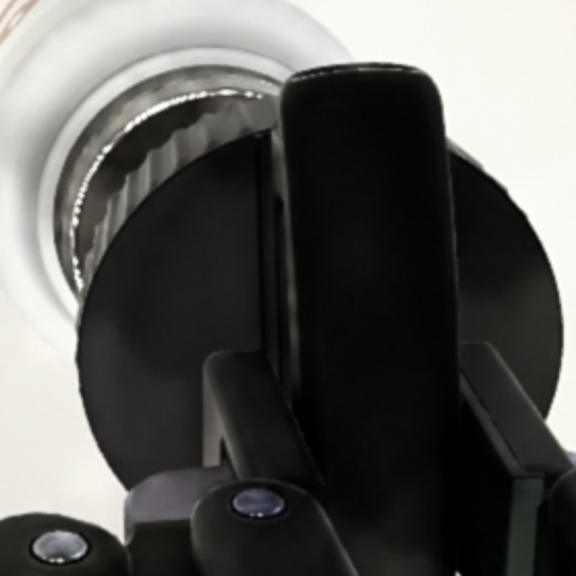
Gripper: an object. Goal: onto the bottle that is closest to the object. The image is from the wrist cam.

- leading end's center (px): [299, 303]
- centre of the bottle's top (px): [221, 238]
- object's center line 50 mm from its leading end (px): [355, 450]
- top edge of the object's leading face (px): [308, 88]
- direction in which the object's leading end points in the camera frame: [-0.01, -0.31, 0.95]
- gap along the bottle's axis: 46 mm
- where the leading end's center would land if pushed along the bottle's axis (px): [240, 226]
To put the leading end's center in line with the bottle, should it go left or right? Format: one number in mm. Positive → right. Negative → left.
-4
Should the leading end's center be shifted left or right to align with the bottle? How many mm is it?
left, 4 mm
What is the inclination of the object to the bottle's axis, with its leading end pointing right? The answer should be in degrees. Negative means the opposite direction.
6
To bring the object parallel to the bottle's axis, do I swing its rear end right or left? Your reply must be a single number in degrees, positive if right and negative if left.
6
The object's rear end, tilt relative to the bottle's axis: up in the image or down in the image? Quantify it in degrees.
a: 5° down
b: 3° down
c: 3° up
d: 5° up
b
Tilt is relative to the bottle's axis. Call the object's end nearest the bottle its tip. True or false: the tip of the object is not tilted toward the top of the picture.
False
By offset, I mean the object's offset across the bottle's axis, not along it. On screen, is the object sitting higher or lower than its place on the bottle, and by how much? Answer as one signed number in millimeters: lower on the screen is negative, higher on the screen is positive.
+2 mm
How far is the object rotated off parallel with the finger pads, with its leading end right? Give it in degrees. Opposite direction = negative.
1
